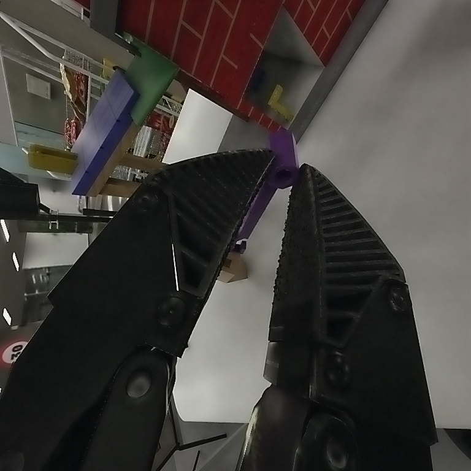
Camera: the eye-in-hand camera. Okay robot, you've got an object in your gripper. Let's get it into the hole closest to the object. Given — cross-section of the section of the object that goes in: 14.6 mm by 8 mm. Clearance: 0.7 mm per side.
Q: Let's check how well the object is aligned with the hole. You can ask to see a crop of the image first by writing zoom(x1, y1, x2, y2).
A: zoom(160, 190, 260, 290)
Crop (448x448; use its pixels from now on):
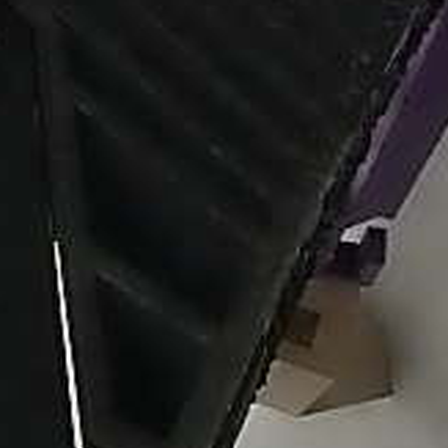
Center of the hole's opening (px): (285, 321)
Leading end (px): (338, 265)
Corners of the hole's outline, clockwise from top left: (260, 292), (321, 314), (310, 349), (248, 327)
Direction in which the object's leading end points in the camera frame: [-0.20, 0.46, 0.86]
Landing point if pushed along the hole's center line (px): (307, 311)

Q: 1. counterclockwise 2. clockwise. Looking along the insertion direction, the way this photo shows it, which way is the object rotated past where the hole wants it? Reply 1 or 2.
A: 1

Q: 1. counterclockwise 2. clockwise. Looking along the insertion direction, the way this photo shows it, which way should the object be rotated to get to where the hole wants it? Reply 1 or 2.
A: 2

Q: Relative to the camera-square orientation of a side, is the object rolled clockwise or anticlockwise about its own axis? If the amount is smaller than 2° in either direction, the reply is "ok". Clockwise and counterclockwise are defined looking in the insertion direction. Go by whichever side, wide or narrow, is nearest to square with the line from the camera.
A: Anticlockwise

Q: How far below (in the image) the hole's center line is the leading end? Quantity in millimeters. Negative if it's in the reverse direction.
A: -2.7

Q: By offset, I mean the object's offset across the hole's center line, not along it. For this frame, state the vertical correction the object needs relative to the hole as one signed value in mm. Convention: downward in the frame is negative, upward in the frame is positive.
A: -2.7 mm

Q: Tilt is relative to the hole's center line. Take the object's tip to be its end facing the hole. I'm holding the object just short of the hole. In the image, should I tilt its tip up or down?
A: Up
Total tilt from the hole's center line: 4°
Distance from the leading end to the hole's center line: 6.0 mm
